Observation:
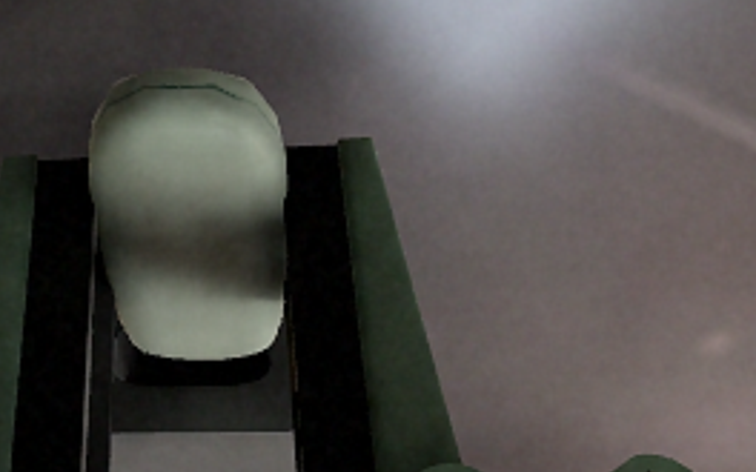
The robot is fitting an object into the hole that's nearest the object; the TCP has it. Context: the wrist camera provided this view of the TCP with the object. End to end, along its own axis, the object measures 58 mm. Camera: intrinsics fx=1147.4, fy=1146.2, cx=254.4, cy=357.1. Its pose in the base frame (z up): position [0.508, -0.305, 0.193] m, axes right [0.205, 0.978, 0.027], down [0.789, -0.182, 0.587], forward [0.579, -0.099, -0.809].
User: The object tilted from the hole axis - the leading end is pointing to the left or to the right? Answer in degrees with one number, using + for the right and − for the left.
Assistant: 0
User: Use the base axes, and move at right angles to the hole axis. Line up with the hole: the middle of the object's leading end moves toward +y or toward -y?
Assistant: -y
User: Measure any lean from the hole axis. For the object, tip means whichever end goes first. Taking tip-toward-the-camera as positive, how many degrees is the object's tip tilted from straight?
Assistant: -4 degrees
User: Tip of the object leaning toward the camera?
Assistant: No
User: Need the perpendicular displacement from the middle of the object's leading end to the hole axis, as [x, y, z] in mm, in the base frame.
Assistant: [-1.8, -2.3, -3.9]
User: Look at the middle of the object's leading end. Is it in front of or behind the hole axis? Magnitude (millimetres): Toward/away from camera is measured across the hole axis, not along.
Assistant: 4 mm in front
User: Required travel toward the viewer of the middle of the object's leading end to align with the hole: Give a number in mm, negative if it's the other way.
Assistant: -4
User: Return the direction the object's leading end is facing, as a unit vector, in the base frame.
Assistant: [0.90, -0.16, -0.40]
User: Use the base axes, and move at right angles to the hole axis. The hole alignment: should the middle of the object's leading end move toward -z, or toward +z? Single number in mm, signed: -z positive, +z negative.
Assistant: 4
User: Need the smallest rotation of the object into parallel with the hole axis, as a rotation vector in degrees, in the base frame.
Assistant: [0, -4, 1]
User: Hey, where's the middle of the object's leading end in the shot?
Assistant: [205, 349]
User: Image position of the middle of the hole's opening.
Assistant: [192, 352]
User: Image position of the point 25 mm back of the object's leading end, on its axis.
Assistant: [196, 256]
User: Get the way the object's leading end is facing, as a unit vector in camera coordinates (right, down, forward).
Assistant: [0.01, 0.51, 0.86]
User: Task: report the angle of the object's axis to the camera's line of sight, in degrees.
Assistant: 31
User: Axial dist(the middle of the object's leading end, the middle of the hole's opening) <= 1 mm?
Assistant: No
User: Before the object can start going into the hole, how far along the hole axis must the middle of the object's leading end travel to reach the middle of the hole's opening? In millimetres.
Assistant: 7 mm
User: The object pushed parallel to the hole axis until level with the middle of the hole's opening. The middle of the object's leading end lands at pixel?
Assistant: [208, 372]
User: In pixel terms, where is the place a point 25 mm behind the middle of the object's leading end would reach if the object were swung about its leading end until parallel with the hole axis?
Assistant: [194, 246]
